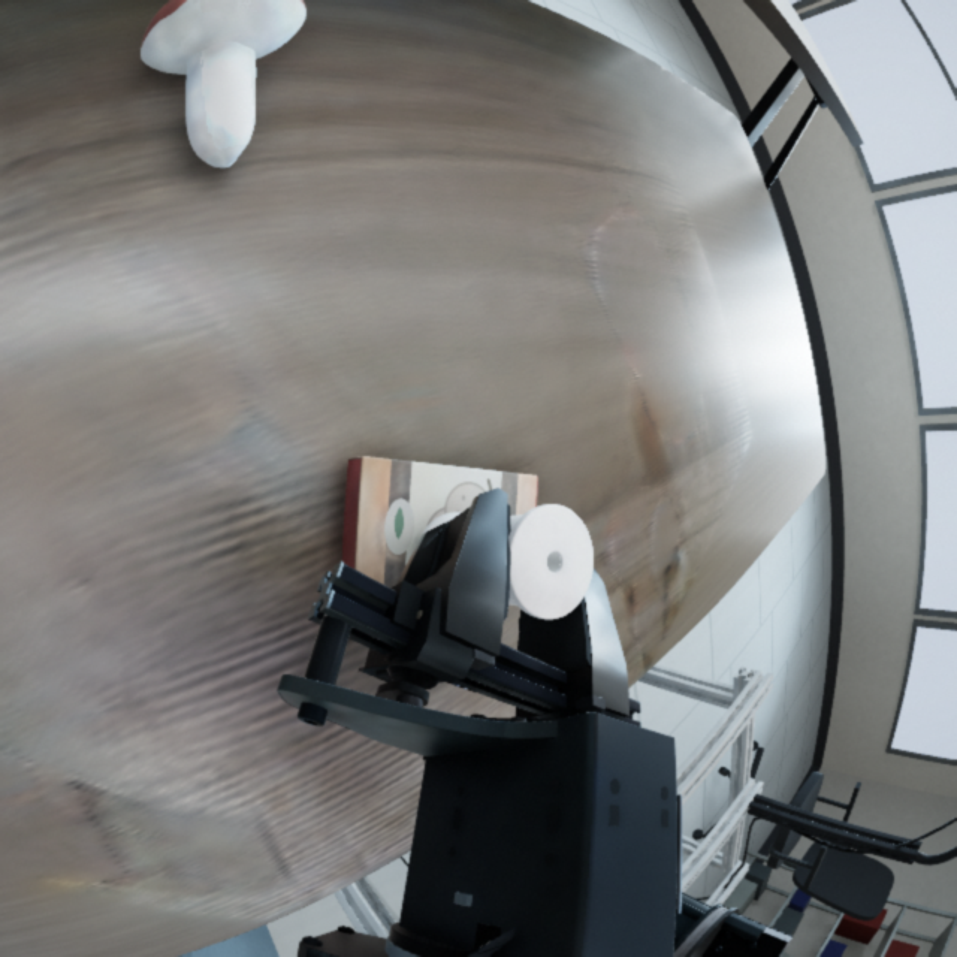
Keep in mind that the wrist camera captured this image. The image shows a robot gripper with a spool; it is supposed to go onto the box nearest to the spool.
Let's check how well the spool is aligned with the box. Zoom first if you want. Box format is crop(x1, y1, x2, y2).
crop(230, 420, 560, 750)
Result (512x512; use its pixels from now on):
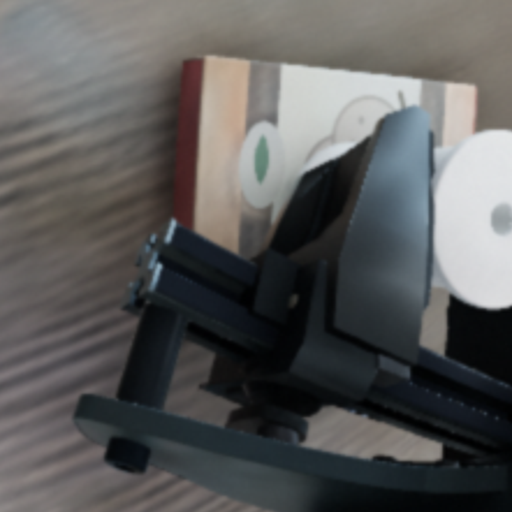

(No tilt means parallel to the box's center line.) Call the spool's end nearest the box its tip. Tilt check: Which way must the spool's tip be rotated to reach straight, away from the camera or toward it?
The tip must be rotated 2° toward the camera.

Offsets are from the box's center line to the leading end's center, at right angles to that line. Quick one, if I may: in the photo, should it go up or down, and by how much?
Up, 7.4 mm

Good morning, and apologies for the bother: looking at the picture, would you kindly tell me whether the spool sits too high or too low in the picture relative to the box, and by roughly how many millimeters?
Too low, by 7.4 mm

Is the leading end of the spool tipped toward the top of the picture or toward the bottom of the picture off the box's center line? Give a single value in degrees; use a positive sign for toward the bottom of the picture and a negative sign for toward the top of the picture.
5

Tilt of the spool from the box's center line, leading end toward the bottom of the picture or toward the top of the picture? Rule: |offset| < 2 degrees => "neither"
down
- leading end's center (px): [349, 211]
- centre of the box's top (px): [351, 178]
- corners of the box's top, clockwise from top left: [205, 54], [480, 85], [467, 272], [192, 290]
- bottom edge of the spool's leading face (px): [338, 279]
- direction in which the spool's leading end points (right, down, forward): [-0.56, 0.10, 0.82]
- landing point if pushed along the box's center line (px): [338, 208]
